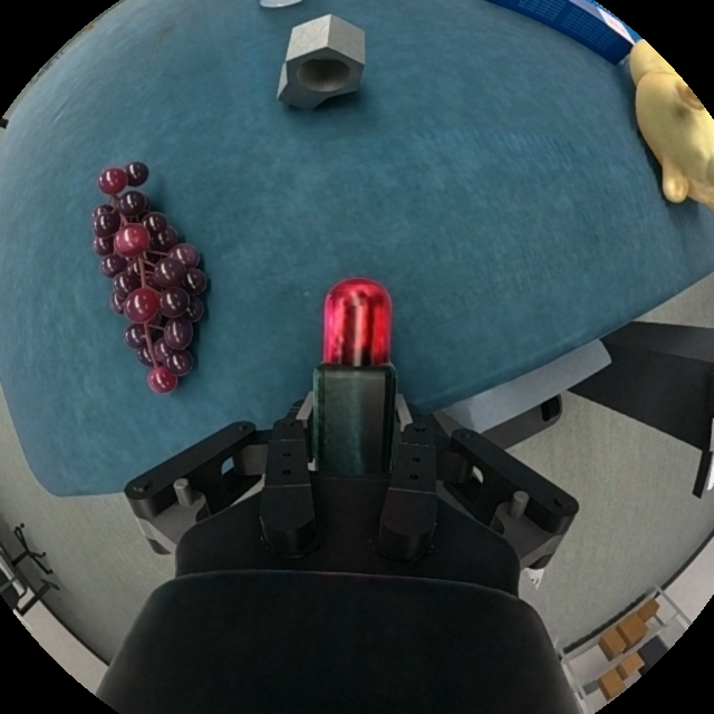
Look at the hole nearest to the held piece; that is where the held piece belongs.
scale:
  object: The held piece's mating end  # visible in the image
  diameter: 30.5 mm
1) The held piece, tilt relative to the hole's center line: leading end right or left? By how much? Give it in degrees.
Right, 1°

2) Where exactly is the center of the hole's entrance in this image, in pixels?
(323, 75)

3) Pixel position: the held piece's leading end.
(359, 278)

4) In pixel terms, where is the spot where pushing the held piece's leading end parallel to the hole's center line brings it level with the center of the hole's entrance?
(361, 77)

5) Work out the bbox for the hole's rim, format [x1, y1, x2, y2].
[296, 57, 351, 91]

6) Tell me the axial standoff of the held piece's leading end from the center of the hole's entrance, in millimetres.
125 mm

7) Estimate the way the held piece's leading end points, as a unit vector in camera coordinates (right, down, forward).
[0.03, -0.99, -0.13]

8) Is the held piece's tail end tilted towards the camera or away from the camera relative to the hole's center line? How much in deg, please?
Towards, 1°
